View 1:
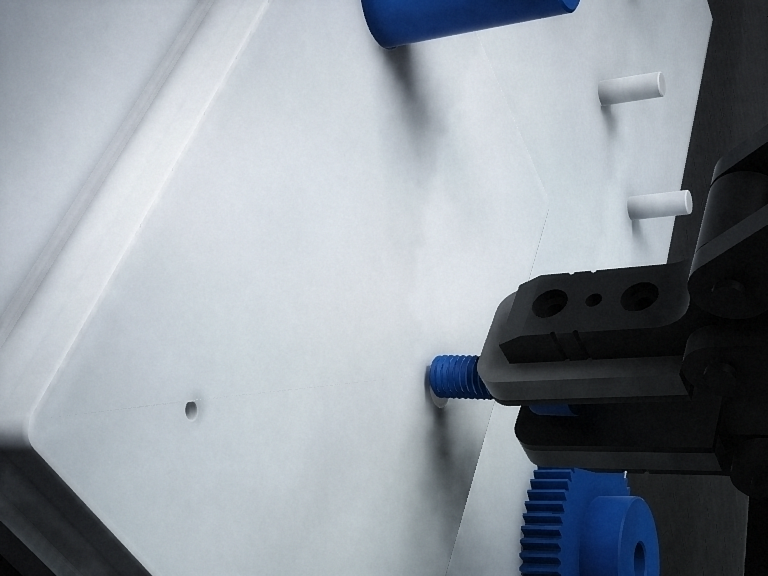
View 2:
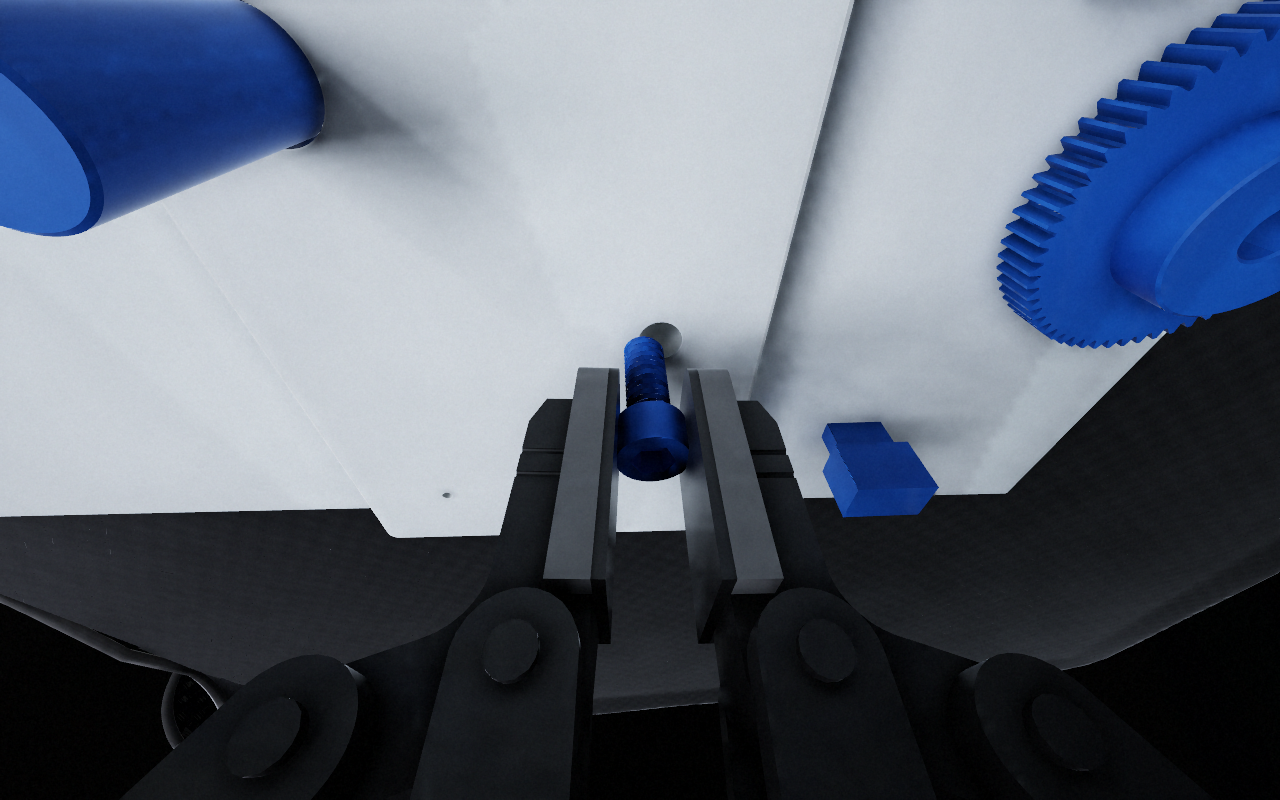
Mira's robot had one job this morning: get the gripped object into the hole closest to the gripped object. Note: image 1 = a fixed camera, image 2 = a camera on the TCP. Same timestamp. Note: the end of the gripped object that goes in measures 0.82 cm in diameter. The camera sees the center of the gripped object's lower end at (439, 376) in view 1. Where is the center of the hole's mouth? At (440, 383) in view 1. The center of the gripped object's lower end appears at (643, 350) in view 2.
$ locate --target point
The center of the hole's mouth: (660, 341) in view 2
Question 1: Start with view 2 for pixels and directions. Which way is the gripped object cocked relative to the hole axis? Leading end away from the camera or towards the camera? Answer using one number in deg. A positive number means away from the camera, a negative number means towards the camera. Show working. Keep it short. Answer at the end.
If it were straight, the gripped object would be seen about 36° from end-on
It's seen about 40° from end-on
Its tail end leans 40 - 36 = 4° away from the camera, so its leading end points towards the camera
Answer: -4

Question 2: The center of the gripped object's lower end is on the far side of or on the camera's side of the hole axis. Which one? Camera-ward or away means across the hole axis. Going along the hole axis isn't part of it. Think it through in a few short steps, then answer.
View 2: leading end at (643, 350), hole at (660, 341)
View 1: leading end at (439, 376), hole at (440, 383)
Let g be the gap along the axis, d the offset away from view 2's camera, and s the offset to the right in view 2
s ≈ -3.8 mm
In view 2 it looks 1.4 mm out along the axis: 0.57 g + 0.82 d + 0.03 s = 1.4
In view 1 it looks -0.1 mm out along the axis: 0.9 g - 0.24 d + 0.37 s = -0.1
Solving: g = 1.6 mm, d = 0.7 mm
Answer: Far side
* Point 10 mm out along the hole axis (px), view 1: (487, 381)
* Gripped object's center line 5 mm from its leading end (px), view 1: (463, 376)
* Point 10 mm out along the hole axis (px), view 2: (664, 370)
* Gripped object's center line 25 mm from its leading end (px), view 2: (652, 445)
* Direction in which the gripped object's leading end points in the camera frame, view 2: [-0.05, -0.73, 0.69]
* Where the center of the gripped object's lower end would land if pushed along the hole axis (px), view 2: (643, 346)
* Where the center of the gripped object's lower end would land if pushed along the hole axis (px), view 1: (432, 376)

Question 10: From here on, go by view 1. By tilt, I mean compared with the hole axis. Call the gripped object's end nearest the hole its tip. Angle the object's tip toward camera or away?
toward
